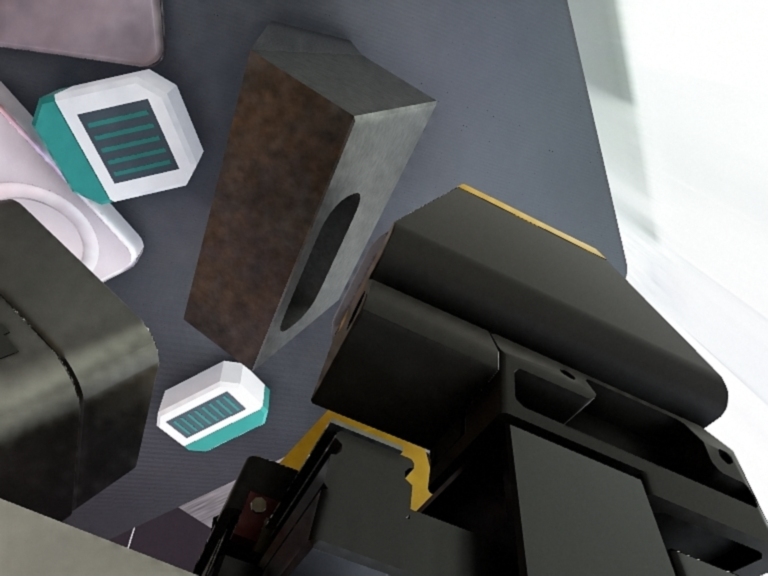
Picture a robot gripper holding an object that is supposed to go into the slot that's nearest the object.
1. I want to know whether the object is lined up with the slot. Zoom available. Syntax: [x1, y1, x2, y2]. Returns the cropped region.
[230, 150, 480, 400]
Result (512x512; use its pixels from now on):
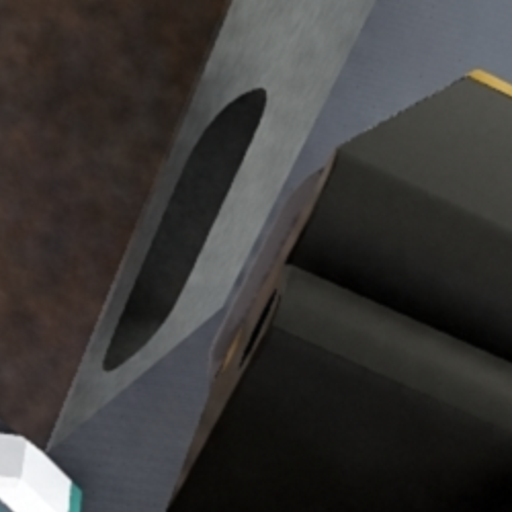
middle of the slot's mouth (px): (181, 239)
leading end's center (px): (257, 265)
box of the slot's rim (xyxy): [104, 88, 266, 370]
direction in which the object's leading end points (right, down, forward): [-0.80, -0.58, 0.17]
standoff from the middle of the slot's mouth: 11.9 mm
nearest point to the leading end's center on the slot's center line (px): (242, 281)
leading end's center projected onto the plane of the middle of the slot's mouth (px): (197, 223)

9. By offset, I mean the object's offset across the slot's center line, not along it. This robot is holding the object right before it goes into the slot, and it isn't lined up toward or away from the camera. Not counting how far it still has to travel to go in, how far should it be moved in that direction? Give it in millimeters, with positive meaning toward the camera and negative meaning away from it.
+1.9 mm

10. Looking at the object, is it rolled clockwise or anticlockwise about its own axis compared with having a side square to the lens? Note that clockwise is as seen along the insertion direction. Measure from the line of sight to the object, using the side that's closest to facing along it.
anticlockwise

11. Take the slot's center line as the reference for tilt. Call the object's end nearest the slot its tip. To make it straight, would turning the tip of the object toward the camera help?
Yes

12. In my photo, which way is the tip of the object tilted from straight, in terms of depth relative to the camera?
Away from the camera

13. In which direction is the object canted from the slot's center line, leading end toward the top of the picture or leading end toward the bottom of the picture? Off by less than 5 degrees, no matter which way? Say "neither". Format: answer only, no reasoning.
neither
